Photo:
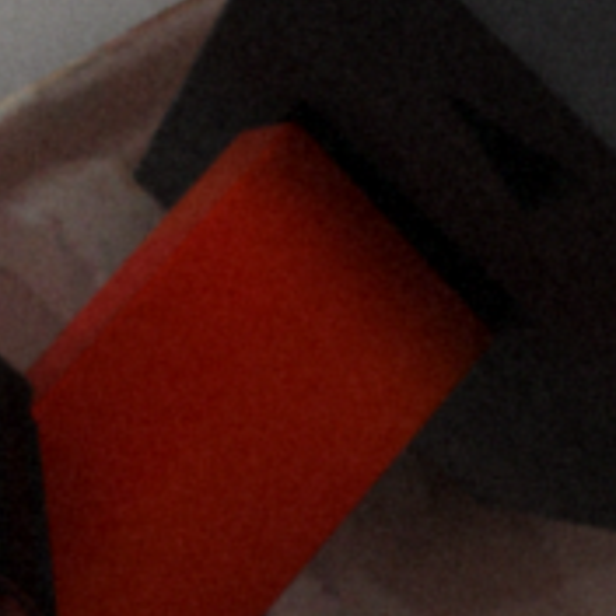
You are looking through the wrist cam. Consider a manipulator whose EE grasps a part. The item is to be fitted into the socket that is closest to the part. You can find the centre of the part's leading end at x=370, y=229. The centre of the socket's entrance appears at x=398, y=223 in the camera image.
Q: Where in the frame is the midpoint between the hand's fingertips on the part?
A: x=51, y=525
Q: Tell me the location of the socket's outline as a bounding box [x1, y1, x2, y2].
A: [268, 96, 540, 334]
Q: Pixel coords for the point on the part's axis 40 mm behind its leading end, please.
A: x=93, y=546
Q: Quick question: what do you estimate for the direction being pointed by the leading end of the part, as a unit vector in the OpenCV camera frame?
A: [0.65, -0.74, 0.13]
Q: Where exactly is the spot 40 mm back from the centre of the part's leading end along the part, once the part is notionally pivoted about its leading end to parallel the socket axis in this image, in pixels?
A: x=88, y=542
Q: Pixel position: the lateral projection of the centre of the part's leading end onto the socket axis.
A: x=382, y=240
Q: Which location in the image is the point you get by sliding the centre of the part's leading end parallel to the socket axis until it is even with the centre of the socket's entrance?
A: x=385, y=212
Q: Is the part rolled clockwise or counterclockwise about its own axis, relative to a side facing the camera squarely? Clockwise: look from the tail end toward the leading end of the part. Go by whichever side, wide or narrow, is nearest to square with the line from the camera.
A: clockwise
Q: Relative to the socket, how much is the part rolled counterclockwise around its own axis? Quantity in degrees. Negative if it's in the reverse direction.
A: -12
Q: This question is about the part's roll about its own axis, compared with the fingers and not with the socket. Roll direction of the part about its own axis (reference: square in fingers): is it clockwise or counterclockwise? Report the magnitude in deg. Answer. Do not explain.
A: counterclockwise, 9°
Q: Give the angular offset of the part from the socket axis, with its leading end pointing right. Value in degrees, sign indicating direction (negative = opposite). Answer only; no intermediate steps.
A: -1
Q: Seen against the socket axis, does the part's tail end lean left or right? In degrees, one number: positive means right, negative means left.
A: 1
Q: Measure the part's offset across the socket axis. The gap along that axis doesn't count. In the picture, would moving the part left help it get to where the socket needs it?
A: No
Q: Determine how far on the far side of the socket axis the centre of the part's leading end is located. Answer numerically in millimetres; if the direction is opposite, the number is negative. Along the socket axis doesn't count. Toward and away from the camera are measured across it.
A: 0
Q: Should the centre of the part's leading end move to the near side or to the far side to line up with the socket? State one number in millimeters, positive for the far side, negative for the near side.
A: 0
